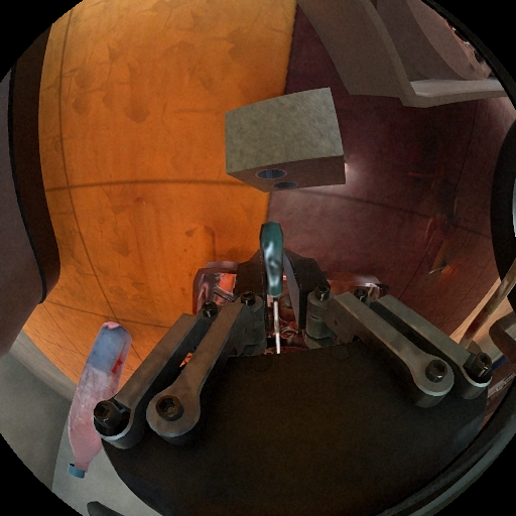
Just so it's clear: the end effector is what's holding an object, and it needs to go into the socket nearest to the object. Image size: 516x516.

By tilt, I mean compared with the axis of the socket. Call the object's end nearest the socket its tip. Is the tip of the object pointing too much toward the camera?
Yes
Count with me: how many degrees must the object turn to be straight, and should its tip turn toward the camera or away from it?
5 degrees, away from the camera.
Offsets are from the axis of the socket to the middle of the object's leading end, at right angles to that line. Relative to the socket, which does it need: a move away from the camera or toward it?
toward
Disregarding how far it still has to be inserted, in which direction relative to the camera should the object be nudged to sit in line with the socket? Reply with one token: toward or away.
toward
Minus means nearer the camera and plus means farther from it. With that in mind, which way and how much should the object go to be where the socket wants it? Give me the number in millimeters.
-4 mm
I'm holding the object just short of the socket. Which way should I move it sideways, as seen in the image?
Right.
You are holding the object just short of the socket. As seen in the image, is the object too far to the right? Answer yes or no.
No
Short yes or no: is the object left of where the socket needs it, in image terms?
Yes
